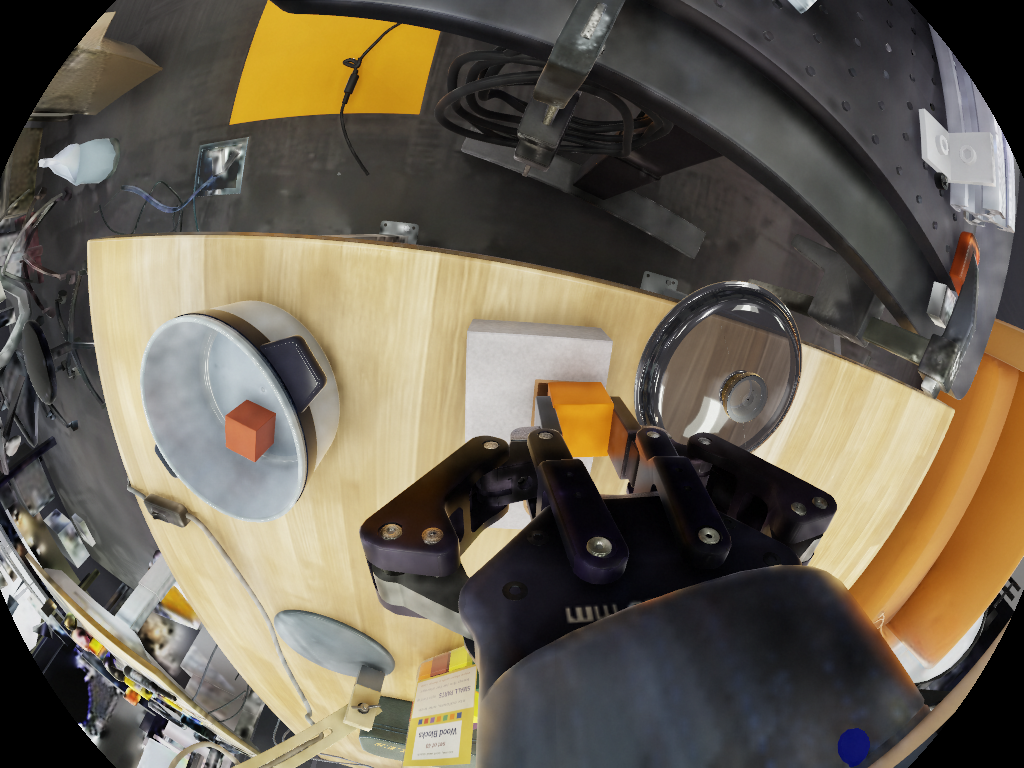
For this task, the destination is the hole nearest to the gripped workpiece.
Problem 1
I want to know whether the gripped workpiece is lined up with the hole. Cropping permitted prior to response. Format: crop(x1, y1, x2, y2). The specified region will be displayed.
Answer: crop(480, 330, 630, 480)
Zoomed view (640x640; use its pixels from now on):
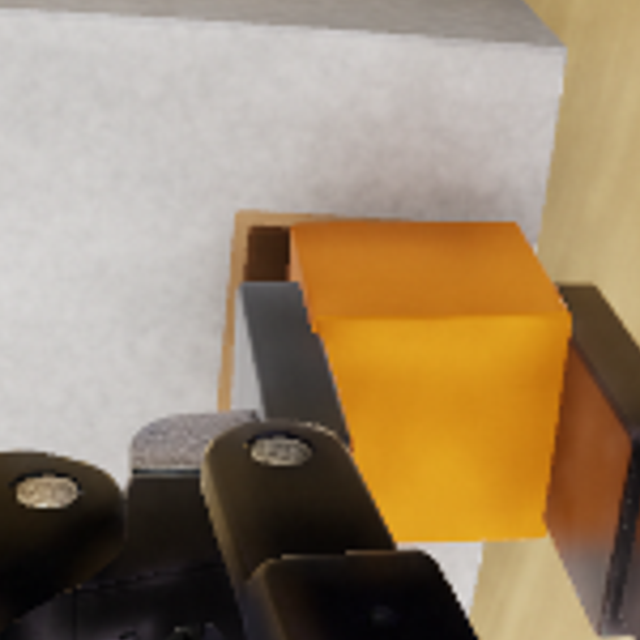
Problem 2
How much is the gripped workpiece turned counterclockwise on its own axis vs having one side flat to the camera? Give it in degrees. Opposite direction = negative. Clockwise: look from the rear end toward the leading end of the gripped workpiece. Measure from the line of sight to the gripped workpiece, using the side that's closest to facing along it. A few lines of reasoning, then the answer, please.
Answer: Across its leading end, its midline runs from [287, 328] to [509, 325]
Square to the camera, that would run from [293, 364] to [505, 289]
So it's rolled about 21° clockwise
So: -21
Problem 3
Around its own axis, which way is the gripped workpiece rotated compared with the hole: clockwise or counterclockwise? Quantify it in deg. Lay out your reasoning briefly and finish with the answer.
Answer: Across its leading end, its midline runs from [287, 328] to [509, 325]
Matched to the hole, that would run from [287, 321] to [508, 332]
So it's rolled about 4° counterclockwise
So: Counterclockwise, 4°
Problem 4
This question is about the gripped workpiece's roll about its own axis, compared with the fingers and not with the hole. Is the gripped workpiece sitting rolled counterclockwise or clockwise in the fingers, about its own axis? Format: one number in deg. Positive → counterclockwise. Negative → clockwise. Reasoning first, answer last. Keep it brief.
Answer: Across its leading end, its midline runs from [287, 328] to [509, 325]
Square in the fingers, that would run from [287, 325] to [508, 328]
So it's rolled about 2° counterclockwise
So: 2
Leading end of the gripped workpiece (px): [399, 327]
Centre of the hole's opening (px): [355, 342]
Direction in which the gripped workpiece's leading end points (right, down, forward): [0.00, -0.37, 0.93]
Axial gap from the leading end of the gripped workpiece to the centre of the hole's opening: 1.2 mm
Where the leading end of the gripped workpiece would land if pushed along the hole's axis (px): [397, 322]
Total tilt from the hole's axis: 0°
